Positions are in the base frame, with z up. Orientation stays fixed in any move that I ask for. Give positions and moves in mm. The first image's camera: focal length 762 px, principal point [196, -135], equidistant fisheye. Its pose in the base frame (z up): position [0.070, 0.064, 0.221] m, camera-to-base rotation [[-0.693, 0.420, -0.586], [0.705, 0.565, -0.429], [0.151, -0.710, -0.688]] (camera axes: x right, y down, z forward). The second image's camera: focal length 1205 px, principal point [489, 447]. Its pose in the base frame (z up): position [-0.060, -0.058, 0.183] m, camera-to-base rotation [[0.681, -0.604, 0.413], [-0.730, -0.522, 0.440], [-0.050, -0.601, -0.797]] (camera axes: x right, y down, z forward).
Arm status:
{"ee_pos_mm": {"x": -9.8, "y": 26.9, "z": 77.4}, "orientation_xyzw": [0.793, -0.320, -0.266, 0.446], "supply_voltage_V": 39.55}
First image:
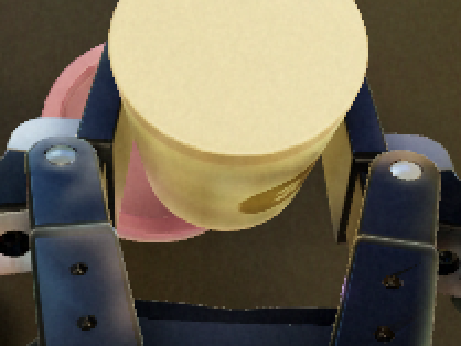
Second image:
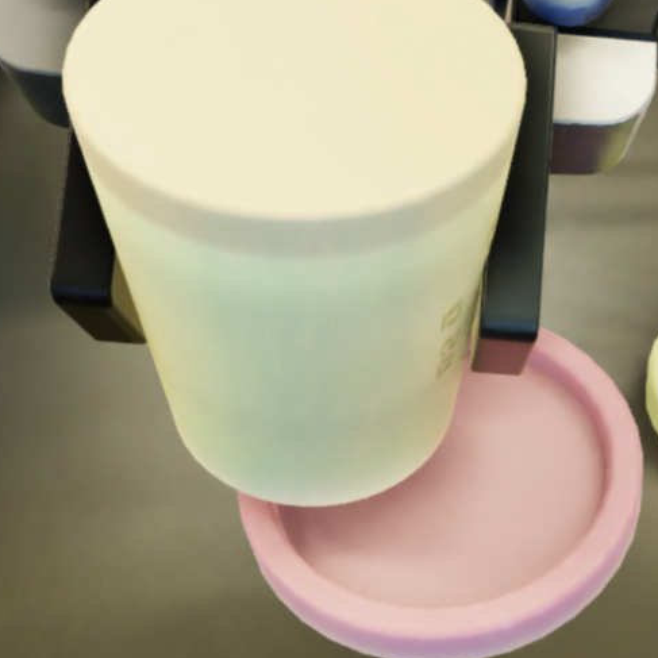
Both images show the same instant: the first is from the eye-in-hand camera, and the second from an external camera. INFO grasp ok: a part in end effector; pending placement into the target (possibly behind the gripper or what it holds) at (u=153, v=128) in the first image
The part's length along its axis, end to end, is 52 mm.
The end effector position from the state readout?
{"x": -9.8, "y": 26.9, "z": 77.4}
